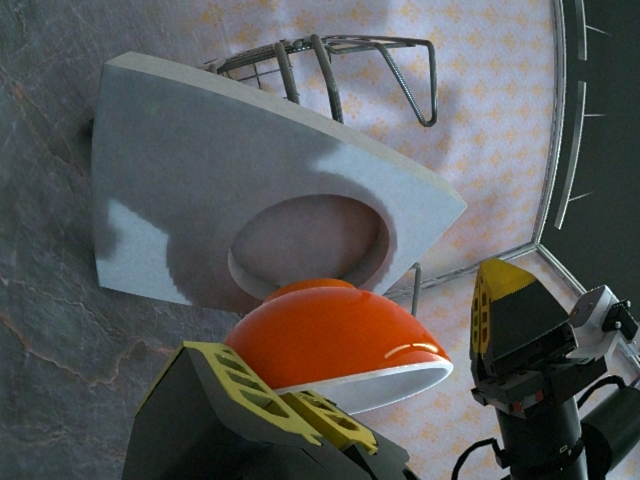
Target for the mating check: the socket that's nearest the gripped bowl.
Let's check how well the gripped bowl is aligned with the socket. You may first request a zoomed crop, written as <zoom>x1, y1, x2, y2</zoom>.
<zoom>70, 120, 430, 480</zoom>
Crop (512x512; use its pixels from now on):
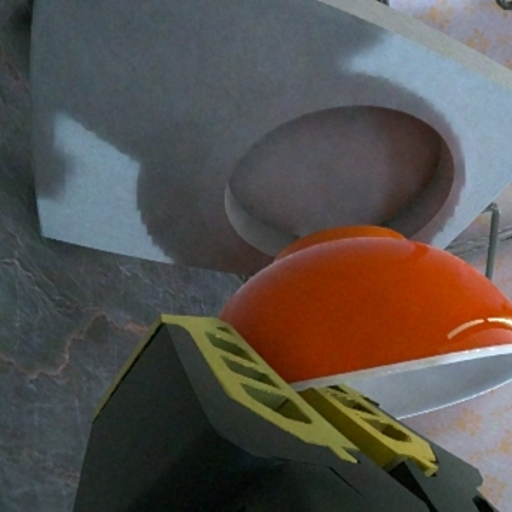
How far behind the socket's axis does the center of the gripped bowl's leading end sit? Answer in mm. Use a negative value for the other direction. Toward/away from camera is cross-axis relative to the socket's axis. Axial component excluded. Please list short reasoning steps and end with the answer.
Leading end at (342, 263), socket at (343, 200)
Gap along the axis ≈ 12.9 mm
Pushed straight in, it lands at (336, 236)
Its miss has a component of 33.2 px away from the viewer
Scale that way ≈ 1.57 px/mm
Offset = 33.2 / 1.57 = 21.1 mm
Final answer: 21.1
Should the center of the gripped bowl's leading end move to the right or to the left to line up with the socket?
Right
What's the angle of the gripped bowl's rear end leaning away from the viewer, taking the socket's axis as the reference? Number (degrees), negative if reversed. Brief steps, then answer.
If it were straight, the gripped bowl would be seen about 59° from end-on
It's seen about 62° from end-on
Its rear end leans 62 - 59 = 3° away from the viewer, so its leading end points toward the viewer
Final answer: 3
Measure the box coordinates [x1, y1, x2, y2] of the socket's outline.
[224, 106, 454, 264]
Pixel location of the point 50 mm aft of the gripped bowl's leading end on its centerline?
(365, 390)
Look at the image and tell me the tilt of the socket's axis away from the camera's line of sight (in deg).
50°
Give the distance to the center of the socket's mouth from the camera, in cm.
14.8 cm
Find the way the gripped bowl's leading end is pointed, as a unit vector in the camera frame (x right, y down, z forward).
[-0.17, -0.74, 0.65]
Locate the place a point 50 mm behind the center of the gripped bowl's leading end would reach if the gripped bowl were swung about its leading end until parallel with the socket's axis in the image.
(368, 388)
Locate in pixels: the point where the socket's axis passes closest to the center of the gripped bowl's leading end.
(349, 229)
